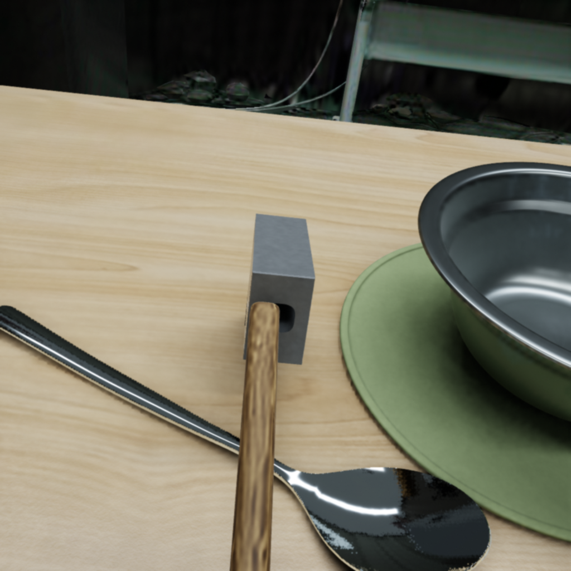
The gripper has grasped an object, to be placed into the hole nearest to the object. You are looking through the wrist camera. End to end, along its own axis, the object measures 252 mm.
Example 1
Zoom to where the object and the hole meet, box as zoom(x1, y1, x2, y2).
zoom(70, 140, 370, 440)
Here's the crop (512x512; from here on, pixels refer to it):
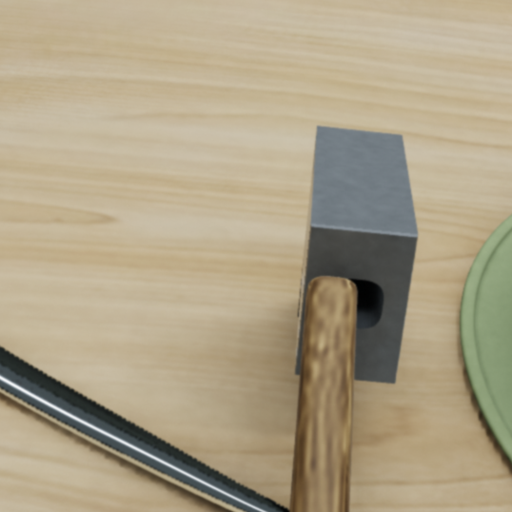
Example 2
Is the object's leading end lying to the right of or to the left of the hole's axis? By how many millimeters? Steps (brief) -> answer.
Leading end at x=331, y=292, hole at x=355, y=304
Gap along the axis ≈ 24.2 mm
Pushed straight in, it lands at x=332, y=226
Its miss has a component of 22.3 px left
Scale that way ≈ 5.93 px/mm
Offset = 22.3 / 5.93 = 3.8 mm
Final answer: left, 3.8 mm
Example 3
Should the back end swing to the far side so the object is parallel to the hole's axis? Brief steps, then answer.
Leading end at x=331, y=292
30 mm back along its center line: x=322, y=458
If it were straight, that would be at x=329, y=408
The difference has a component of 55.4 px to the far side
At about 6.87 px/mm, that's 55.4 / 6.87 = 8.1 mm
Its back end leans asin(8.1 / 30) = 16° that way, so its leading end points to the near side
Final answer: no
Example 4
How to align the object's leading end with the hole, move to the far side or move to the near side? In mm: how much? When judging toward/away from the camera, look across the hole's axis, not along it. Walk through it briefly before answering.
Leading end at x=331, y=292, hole at x=355, y=304
Gap along the axis ≈ 24.2 mm
Pushed straight in, it lands at x=332, y=226
Its miss has a component of 78.4 px to the near side
Scale that way ≈ 5.34 px/mm
Offset = 78.4 / 5.34 = 14.7 mm
Final answer: far side, 14.7 mm
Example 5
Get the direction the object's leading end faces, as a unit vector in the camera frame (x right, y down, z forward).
[0.01, -0.65, 0.76]
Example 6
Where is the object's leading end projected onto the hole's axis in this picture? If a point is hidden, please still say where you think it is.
x=357, y=379
